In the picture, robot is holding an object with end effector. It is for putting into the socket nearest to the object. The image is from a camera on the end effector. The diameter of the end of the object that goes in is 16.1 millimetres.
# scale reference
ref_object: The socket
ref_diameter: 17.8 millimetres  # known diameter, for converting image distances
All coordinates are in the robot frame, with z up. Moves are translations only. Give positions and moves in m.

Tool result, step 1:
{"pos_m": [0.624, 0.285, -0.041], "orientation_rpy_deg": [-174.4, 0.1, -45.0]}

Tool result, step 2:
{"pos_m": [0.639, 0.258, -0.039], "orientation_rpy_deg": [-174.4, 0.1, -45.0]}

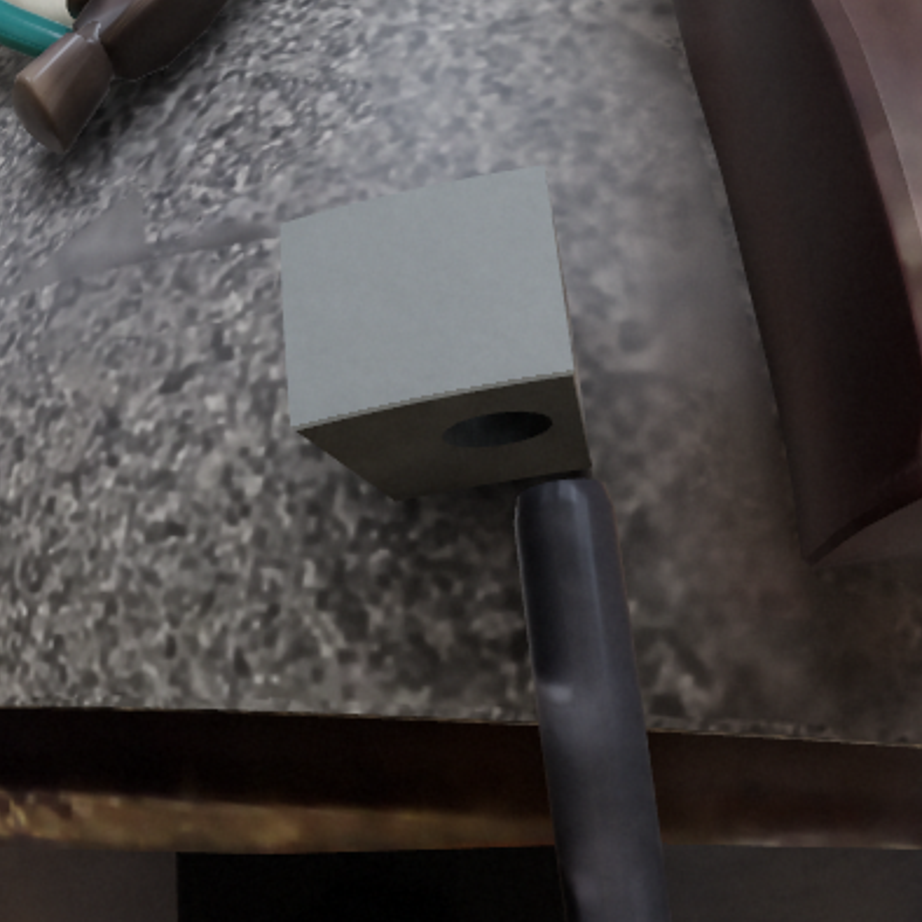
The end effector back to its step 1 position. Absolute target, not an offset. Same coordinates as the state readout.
[0.624, 0.285, -0.041]
